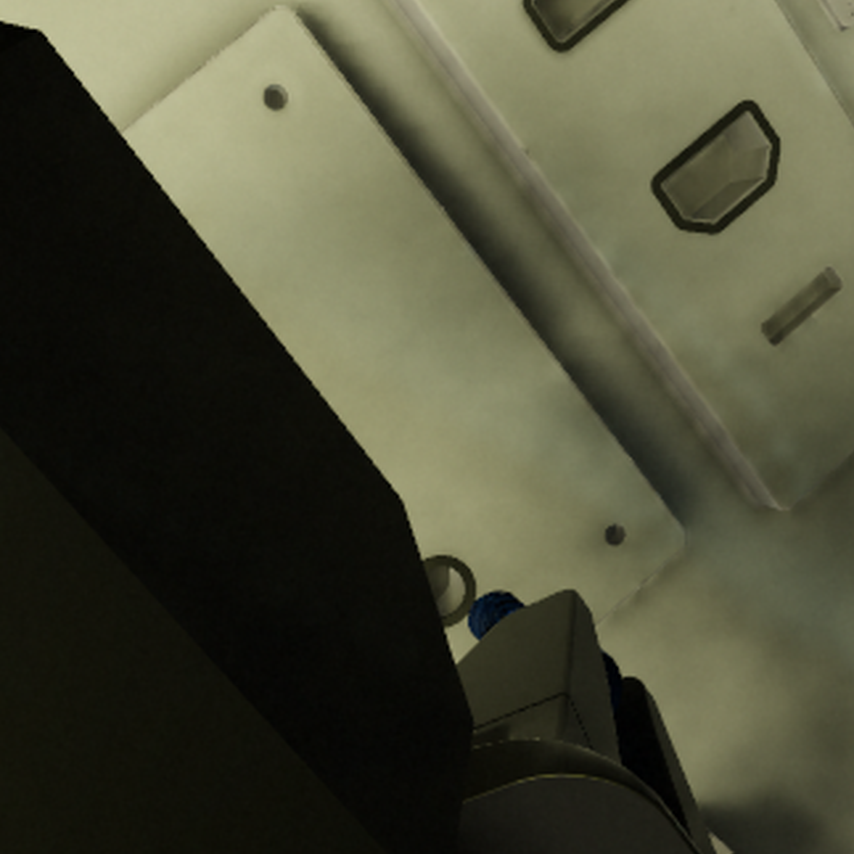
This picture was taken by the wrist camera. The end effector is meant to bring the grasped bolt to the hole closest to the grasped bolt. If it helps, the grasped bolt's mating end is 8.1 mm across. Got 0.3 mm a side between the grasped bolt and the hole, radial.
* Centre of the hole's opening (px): (439, 592)
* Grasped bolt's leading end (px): (493, 615)
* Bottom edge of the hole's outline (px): (439, 618)
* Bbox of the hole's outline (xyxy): [414, 566, 465, 618]
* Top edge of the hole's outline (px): (440, 566)
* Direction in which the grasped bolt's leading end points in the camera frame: [-0.30, -0.24, 0.92]
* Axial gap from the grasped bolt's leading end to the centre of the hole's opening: 28 mm
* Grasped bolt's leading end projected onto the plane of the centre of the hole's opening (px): (442, 569)
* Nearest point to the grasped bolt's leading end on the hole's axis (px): (490, 641)
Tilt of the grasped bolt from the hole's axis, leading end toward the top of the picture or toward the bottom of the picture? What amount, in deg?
Can't tell exactly from this view: somewhere between 17° up and 19° down. A closer look or another angle would help.
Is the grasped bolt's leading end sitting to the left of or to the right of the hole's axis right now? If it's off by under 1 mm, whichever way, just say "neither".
neither
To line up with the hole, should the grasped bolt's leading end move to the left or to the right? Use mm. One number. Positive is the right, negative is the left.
0
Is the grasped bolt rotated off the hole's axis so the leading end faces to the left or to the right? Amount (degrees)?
Can't tell exactly from this view: probably between 9° left and 27° right. I'd look again from closer, or from another side.
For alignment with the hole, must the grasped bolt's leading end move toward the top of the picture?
No
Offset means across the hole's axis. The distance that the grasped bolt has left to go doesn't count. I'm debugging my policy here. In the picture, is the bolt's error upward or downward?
Upward
